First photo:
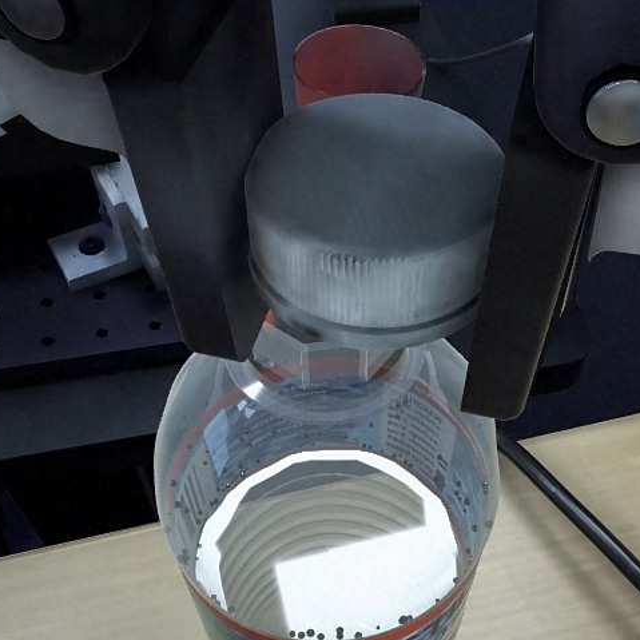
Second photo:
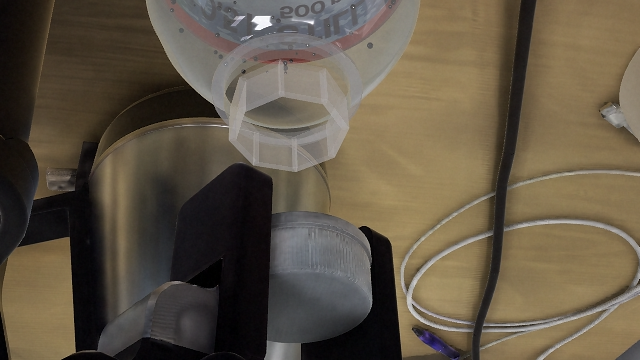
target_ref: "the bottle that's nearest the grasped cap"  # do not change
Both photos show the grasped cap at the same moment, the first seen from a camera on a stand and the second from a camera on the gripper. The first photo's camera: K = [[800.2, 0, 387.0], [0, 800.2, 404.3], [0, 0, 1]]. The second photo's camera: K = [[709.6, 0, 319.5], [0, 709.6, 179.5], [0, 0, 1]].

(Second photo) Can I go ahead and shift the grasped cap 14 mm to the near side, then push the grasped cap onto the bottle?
Yes. It's already straight, so go ahead.
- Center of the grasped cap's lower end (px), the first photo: [376, 255]
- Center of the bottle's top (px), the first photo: [323, 289]
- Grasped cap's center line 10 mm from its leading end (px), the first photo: [378, 183]
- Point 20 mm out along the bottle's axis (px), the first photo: [320, 173]
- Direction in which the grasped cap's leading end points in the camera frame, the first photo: [-0.03, 0.59, 0.80]
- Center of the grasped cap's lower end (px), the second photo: [296, 255]
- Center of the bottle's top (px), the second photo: [288, 134]
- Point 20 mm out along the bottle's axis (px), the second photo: [291, 218]
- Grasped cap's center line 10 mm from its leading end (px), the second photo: [297, 300]
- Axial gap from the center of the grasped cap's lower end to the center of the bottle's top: 19 mm
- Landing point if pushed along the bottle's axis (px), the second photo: [293, 179]
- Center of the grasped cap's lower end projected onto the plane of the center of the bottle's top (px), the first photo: [371, 358]
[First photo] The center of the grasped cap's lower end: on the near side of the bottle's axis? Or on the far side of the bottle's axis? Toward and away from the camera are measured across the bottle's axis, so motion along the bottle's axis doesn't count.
Near side
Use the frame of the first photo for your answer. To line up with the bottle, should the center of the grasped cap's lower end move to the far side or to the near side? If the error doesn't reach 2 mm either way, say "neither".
Far side
